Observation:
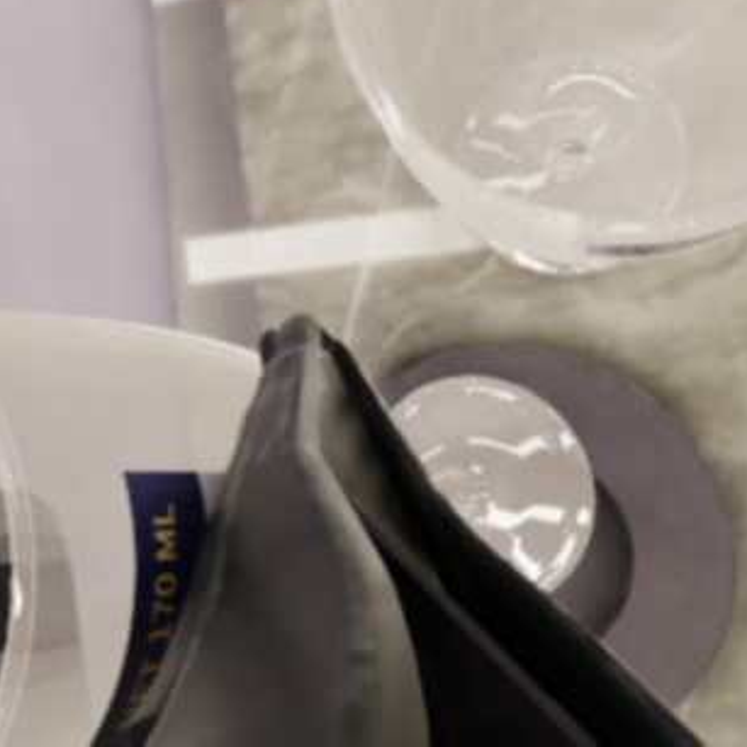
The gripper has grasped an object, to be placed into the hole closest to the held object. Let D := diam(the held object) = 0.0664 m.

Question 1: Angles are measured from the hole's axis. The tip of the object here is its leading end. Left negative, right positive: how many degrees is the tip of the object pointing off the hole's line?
12.0°
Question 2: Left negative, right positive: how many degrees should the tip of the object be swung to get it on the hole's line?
-12.0°
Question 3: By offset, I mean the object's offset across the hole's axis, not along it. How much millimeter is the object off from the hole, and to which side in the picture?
12.9 mm to the left
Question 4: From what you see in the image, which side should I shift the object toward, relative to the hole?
The right
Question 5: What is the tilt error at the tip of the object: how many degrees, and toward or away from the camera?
10.0° away from the camera
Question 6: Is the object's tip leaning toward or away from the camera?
It's leaning away from the camera.
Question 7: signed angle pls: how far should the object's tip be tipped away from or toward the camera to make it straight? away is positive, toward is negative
-10.0°
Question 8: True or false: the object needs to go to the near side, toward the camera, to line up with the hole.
False
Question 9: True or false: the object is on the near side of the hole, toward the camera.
True
